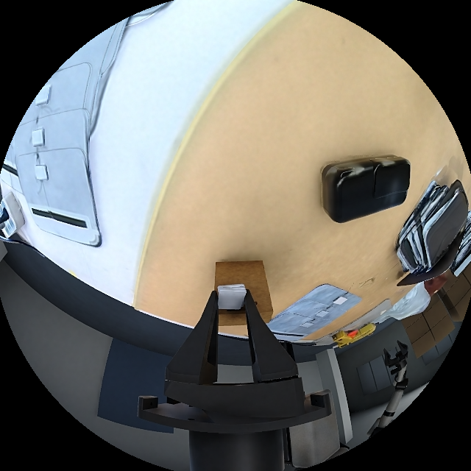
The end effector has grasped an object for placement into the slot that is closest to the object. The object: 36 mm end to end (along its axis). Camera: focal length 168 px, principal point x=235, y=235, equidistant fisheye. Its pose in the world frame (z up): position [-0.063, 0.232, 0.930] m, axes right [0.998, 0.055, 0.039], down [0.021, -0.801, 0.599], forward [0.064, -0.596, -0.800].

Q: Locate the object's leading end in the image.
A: x=231, y=306
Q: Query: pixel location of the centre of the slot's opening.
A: x=242, y=306
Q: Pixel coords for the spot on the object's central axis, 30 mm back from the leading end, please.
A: x=231, y=290
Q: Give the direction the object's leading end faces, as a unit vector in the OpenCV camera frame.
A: [-0.01, 0.76, 0.65]
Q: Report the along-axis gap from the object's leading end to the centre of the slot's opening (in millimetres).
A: 0.1 mm
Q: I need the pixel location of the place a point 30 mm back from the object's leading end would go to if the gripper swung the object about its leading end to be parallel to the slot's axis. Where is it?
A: x=231, y=288
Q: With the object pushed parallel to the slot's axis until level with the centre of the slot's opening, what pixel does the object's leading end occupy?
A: x=232, y=306
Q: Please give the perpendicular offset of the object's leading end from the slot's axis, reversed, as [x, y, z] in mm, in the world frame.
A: [9.5, 0.5, -0.2]
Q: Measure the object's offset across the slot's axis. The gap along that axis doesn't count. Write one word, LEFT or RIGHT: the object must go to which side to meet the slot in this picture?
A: RIGHT
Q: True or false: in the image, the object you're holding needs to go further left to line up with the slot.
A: False
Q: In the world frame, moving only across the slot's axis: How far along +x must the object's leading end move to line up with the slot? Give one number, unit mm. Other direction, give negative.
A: 9.5
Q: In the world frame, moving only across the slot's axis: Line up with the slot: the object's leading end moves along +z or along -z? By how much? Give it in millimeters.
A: -z, 0.2 mm
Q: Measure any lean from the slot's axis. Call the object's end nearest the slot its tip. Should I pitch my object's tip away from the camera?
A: No.
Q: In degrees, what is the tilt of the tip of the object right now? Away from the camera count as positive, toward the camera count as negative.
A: +4°
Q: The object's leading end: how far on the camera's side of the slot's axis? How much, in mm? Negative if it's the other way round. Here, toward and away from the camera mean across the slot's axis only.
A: 0.7
